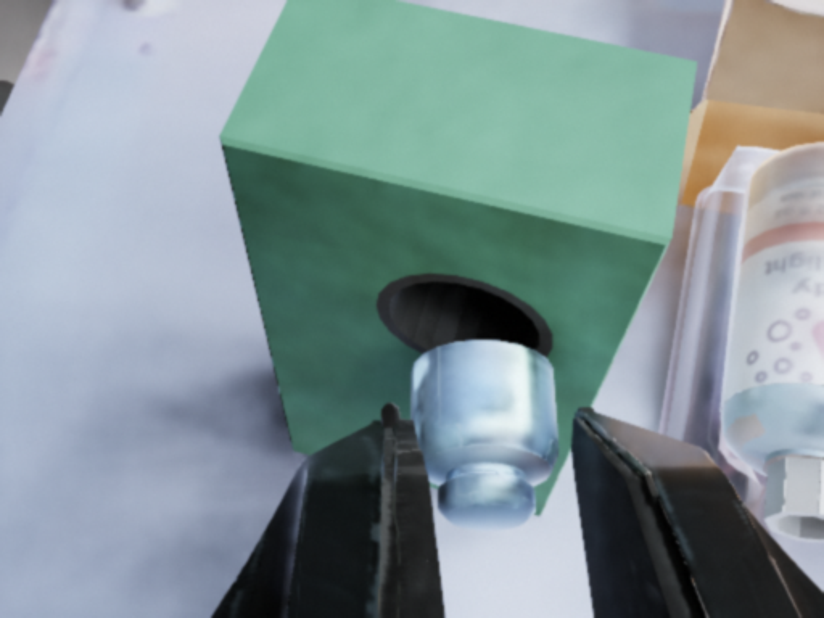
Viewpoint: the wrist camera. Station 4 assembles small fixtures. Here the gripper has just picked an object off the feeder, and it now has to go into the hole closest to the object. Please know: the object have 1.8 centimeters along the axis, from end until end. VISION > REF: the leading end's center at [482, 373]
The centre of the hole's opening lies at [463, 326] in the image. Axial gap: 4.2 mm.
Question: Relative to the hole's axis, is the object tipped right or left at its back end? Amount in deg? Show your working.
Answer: Leading end at [482, 373]
10 mm back along its center line: [484, 448]
If it were straight, that would be at [463, 446]
The difference has a component of 21.2 px right
At about 8.6 px/mm, that's 21.2 / 8.6 = 2.5 mm
Its back end leans asin(2.5 / 10) = 14° that way, so its leading end points left
=> 14 deg right
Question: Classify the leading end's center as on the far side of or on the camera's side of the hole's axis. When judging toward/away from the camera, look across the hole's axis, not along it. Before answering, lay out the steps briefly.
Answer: Leading end at [482, 373], hole at [463, 326]
Gap along the axis ≈ 4.2 mm
Pushed straight in, it lands at [489, 343]
Its miss has a component of 10.1 px away from the camera
Scale that way ≈ 3.98 px/mm
Offset = 10.1 / 3.98 = 2.5 mm
=> far side
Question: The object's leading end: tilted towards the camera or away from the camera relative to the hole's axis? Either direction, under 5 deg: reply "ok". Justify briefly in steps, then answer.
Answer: If it were straight, the object would be seen about 63° from end-on
It's seen about 62° from end-on
Its back end leans 63 - 62 = 1° towards the camera, so its leading end points away from the camera
=> ok
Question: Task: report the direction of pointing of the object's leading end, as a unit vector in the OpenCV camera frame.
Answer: [0.01, -0.85, 0.53]
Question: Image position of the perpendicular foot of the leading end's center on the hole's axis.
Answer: [455, 355]
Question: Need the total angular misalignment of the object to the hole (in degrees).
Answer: 14
